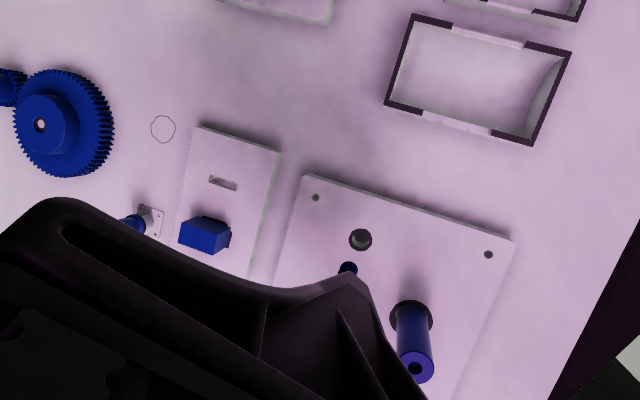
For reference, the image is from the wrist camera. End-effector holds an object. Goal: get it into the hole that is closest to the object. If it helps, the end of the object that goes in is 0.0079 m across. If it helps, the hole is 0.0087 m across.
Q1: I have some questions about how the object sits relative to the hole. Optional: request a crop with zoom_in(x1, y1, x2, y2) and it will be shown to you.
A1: zoom_in(300, 210, 400, 310)
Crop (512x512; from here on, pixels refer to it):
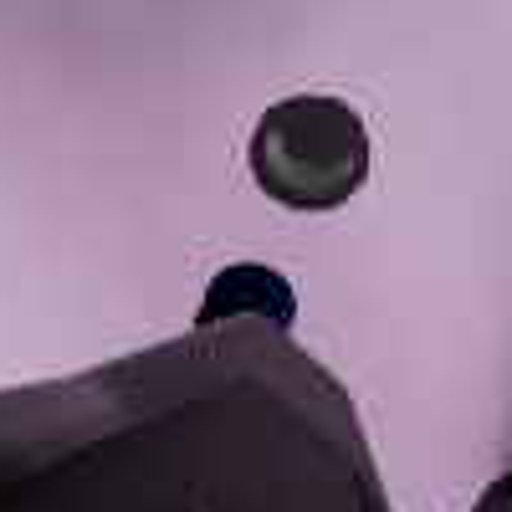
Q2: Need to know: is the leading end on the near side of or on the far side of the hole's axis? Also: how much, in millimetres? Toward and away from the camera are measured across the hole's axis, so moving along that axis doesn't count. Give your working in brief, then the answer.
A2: Leading end at (251, 301), hole at (309, 153)
Gap along the axis ≈ 30.6 mm
Pushed straight in, it lands at (290, 195)
Its miss has a component of 46.0 px to the far side
Scale that way ≈ 9.38 px/mm
Offset = 46.0 / 9.38 = 4.9 mm
Answer: far side, 4.9 mm
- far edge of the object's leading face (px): (237, 339)
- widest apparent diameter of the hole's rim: 87 px
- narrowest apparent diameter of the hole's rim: 81 px
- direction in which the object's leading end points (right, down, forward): [0.24, -0.31, 0.92]
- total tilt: 8°
